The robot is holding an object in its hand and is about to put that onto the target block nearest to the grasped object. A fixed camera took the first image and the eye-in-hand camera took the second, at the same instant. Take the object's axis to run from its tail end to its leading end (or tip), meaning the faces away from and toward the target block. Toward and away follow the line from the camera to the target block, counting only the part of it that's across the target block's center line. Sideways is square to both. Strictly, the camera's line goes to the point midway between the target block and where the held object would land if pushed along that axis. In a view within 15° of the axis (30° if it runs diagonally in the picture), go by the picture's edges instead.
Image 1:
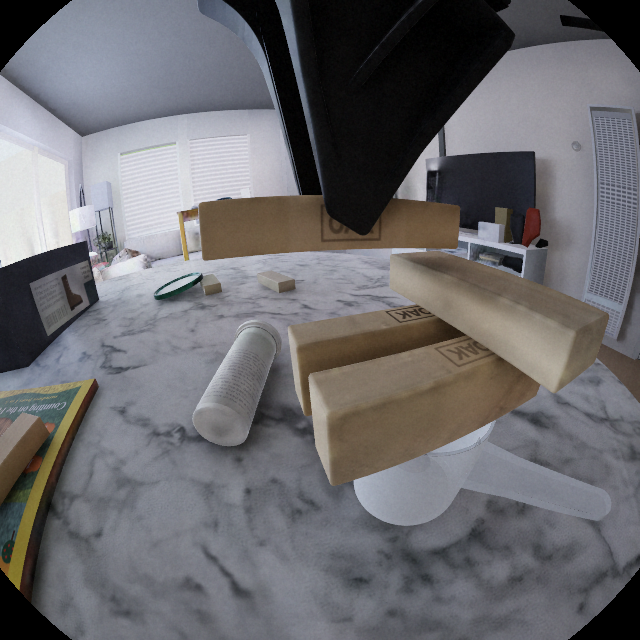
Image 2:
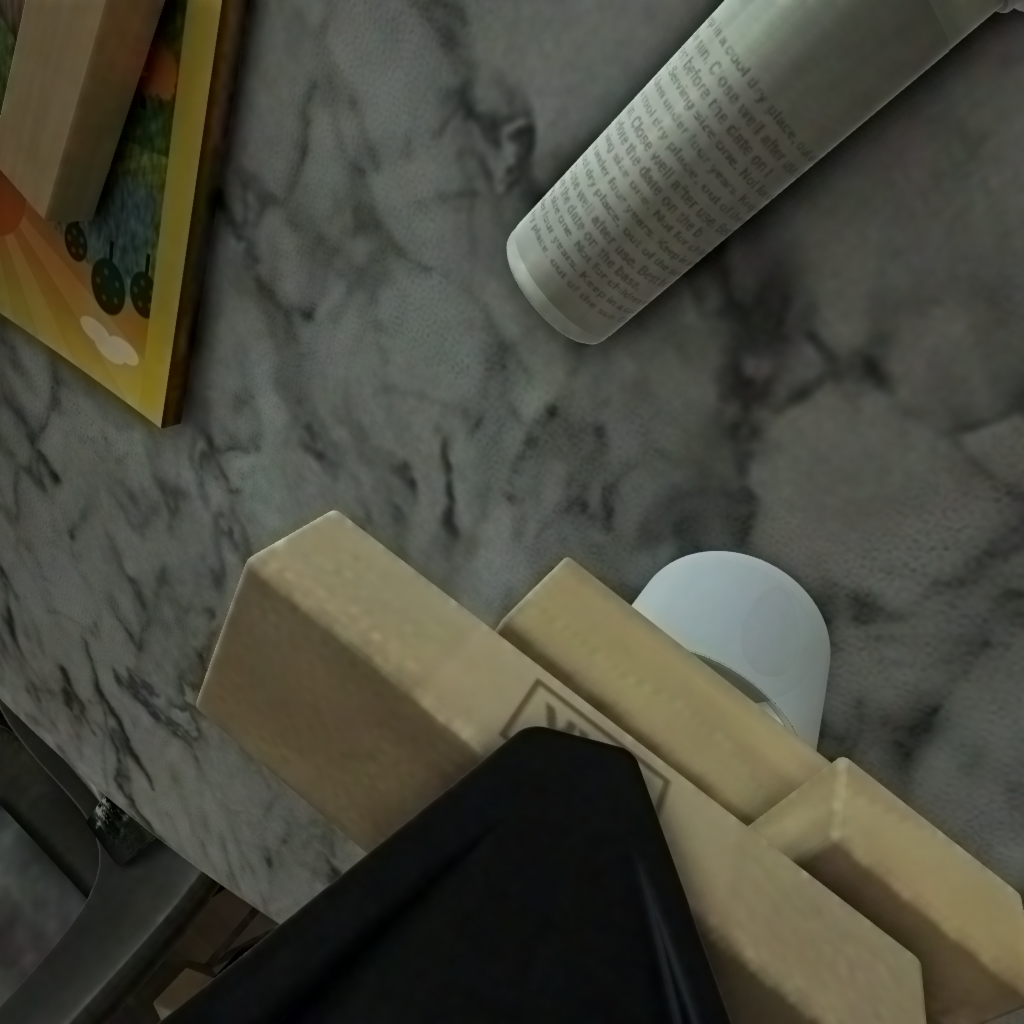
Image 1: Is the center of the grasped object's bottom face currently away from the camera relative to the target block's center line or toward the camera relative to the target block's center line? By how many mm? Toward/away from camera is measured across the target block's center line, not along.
Away, 9.2 mm
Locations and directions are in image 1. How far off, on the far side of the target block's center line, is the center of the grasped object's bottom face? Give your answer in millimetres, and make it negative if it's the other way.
+9.2
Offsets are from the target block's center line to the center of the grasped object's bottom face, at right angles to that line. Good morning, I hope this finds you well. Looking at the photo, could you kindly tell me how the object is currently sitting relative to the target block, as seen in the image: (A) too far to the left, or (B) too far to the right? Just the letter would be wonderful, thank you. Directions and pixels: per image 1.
A
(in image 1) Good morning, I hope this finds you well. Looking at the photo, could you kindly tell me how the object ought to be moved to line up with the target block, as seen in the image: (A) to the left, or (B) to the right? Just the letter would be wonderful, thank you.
B
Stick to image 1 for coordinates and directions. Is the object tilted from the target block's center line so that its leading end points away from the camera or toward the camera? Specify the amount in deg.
Toward, 2 degrees
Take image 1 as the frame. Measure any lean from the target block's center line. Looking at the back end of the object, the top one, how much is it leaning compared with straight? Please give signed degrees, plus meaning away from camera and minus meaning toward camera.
+2°
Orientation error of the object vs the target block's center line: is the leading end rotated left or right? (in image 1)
Left
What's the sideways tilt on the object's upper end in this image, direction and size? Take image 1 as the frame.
Right, 2°
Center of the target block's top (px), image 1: (364, 321)
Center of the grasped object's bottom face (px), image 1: (336, 244)
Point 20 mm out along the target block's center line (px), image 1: (364, 253)
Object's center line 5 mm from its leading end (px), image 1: (336, 228)
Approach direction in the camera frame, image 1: [0.06, 0.92, 0.40]
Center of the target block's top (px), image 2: (596, 742)
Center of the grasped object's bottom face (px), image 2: (553, 777)
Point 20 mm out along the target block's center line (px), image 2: (539, 840)
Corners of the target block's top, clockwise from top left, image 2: (503, 615), (752, 820), (689, 869), (462, 675)
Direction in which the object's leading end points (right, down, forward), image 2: [0.41, -0.35, 0.84]
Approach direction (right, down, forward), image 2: [0.45, -0.34, 0.82]
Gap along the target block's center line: 21.3 mm
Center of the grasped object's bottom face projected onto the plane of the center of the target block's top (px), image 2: (615, 678)
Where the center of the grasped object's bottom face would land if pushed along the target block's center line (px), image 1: (338, 310)
